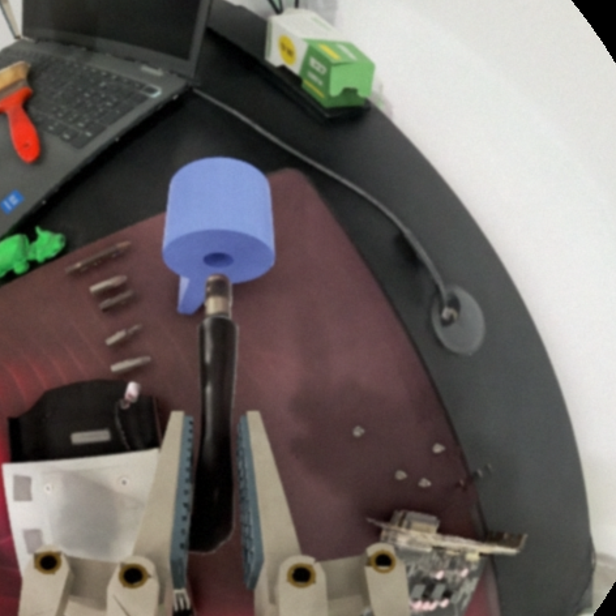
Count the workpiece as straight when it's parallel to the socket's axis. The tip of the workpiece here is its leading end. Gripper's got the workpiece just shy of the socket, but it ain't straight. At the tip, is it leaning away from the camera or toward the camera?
Away
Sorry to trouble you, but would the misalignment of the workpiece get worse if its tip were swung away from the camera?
Yes
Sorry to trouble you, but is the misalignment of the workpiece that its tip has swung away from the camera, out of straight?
Yes
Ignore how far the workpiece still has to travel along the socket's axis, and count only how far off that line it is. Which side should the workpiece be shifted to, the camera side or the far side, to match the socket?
The far side, 3.9 mm.
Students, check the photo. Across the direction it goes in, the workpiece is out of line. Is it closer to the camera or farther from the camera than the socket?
Closer
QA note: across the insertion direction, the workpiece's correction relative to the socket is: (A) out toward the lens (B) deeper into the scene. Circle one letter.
B
